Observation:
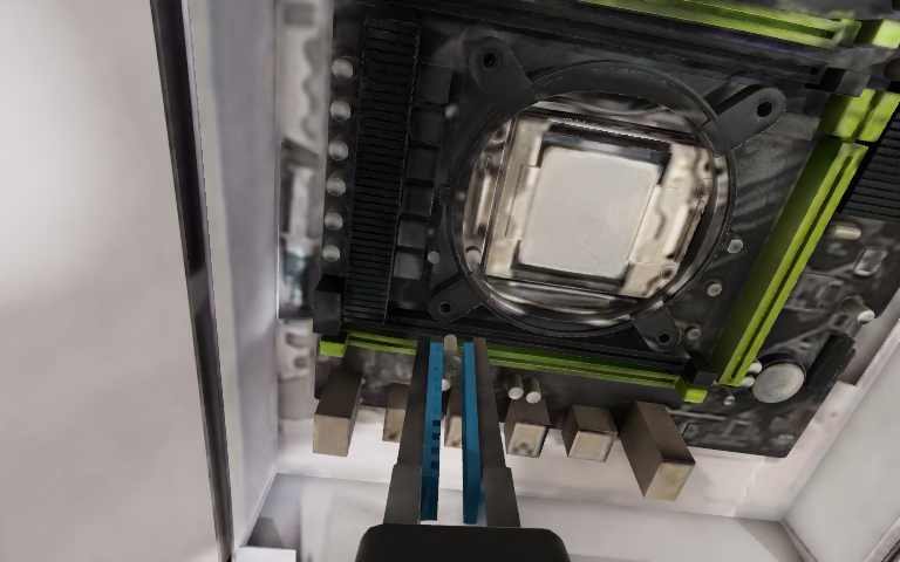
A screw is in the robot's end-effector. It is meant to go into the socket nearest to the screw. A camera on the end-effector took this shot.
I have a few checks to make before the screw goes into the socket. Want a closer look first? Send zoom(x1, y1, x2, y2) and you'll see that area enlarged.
zoom(390, 280, 510, 400)
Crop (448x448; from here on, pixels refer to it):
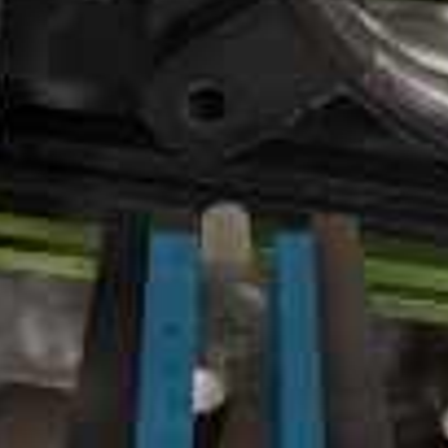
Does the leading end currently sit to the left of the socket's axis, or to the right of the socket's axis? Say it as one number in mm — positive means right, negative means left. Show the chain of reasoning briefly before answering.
Leading end at (225, 218), socket at (206, 105)
Gap along the axis ≈ 10.0 mm
Pushed straight in, it lands at (226, 158)
Its miss has a component of 19.9 px right
Scale that way ≈ 10.79 px/mm
Offset = 19.9 / 10.79 = 1.8 mm
Final answer: 1.8
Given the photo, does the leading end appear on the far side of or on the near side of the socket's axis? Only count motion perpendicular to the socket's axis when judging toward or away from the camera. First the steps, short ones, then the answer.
Leading end at (225, 218), socket at (206, 105)
Gap along the axis ≈ 10.0 mm
Pushed straight in, it lands at (226, 158)
Its miss has a component of 52.6 px to the far side
Scale that way ≈ 9.15 px/mm
Offset = 52.6 / 9.15 = 5.7 mm
Final answer: far side
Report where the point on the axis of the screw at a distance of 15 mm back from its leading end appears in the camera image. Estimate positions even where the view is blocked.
(226, 321)
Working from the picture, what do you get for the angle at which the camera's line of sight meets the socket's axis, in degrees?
30°
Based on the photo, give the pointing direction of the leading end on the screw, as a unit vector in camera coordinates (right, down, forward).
[-0.01, -0.46, 0.89]
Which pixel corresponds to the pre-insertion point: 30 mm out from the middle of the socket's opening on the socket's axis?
(202, 300)
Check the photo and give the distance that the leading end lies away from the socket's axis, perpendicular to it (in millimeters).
6.0 mm
